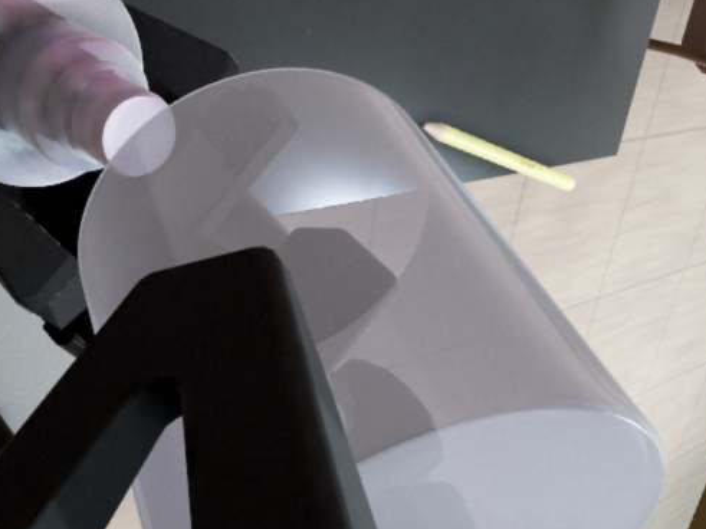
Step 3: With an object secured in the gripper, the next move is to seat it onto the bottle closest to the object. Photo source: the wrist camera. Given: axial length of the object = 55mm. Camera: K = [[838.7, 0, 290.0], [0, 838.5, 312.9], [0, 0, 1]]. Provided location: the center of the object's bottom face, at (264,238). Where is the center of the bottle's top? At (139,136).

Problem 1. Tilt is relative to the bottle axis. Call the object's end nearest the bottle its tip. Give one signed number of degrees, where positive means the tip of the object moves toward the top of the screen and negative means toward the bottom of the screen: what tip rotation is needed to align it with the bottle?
-20

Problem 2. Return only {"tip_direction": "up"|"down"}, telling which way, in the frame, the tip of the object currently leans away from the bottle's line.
{"tip_direction": "up"}

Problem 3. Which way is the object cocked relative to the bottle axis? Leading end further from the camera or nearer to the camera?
further

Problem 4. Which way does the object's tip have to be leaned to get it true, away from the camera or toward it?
Toward

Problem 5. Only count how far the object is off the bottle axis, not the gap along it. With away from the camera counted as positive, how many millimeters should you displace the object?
-1 mm

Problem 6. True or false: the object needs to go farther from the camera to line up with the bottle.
False
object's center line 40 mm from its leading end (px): (373,461)
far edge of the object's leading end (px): (373,309)
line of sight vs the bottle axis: 32°
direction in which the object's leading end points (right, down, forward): [-0.31, -0.65, 0.69]
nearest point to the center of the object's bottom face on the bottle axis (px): (271,213)
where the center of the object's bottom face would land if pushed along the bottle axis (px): (135,157)
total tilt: 21°
